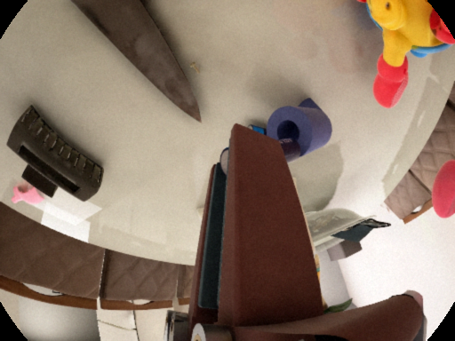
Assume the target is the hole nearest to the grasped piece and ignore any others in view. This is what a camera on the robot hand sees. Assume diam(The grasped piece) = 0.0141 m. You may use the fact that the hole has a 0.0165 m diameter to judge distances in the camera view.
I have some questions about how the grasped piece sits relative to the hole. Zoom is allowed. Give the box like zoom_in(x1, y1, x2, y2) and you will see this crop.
zoom_in(260, 90, 360, 190)
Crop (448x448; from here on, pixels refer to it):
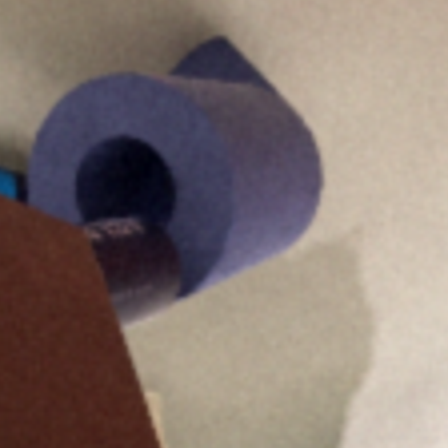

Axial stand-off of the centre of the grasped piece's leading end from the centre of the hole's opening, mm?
7.3 mm

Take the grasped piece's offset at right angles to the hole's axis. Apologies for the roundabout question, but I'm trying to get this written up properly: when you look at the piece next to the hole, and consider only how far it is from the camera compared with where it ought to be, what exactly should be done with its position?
Move it farther from the camera

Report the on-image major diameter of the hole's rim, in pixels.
115 px

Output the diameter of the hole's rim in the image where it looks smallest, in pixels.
99 px

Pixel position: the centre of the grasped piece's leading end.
(137, 269)

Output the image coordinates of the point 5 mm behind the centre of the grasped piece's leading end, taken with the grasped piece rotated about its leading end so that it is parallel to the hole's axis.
(119, 275)

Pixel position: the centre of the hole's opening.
(123, 193)

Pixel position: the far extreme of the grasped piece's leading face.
(95, 278)

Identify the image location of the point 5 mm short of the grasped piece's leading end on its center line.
(118, 273)

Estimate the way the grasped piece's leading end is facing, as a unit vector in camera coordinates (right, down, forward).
[0.76, -0.20, 0.62]

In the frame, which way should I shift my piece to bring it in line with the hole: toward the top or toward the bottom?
top

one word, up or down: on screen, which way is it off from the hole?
down

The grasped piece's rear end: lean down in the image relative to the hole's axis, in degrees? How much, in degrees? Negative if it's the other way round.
-3

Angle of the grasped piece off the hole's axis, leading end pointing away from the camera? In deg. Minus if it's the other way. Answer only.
-1

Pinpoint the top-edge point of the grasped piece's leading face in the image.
(125, 218)

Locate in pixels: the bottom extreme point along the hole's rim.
(139, 248)

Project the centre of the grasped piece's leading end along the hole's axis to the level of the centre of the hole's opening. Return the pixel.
(160, 260)

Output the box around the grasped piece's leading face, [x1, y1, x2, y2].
[93, 216, 183, 320]

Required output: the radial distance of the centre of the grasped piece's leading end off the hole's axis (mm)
11.1 mm
